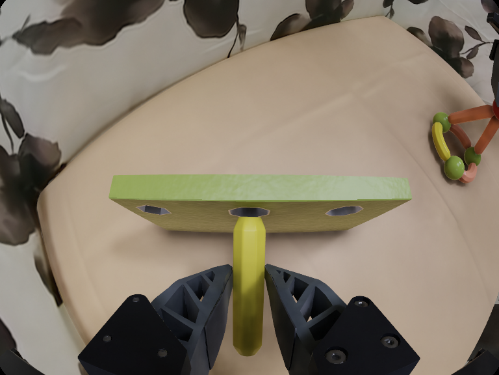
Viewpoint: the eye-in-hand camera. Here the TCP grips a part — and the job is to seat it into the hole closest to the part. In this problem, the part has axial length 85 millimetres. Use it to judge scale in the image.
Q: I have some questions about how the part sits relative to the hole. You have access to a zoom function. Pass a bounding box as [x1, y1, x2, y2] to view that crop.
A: [190, 170, 350, 330]
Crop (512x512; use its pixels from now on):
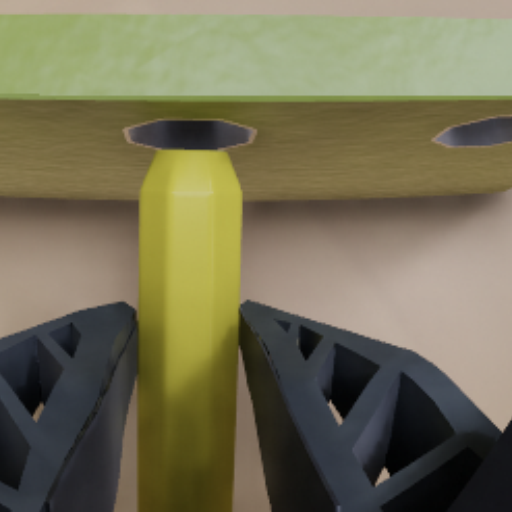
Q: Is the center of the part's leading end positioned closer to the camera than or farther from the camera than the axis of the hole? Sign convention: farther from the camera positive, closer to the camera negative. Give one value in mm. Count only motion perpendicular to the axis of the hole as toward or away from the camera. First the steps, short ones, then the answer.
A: Leading end at x=191, y=150, hole at x=190, y=136
Gap along the axis ≈ 3.0 mm
Pushed straight in, it lands at x=191, y=133
Its miss has a component of 3.0 px closer to the camera
Scale that way ≈ 1.42 px/mm
Offset = 3.0 / 1.42 = 2.1 mm
Answer: -2.1
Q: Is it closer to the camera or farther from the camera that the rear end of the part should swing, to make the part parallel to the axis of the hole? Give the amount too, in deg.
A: Closer, 12°
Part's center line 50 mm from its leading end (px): x=186, y=424
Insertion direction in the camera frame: [0.00, -0.93, 0.36]
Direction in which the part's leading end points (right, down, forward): [0.02, -0.99, 0.16]
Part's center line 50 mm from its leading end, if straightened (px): x=190, y=441
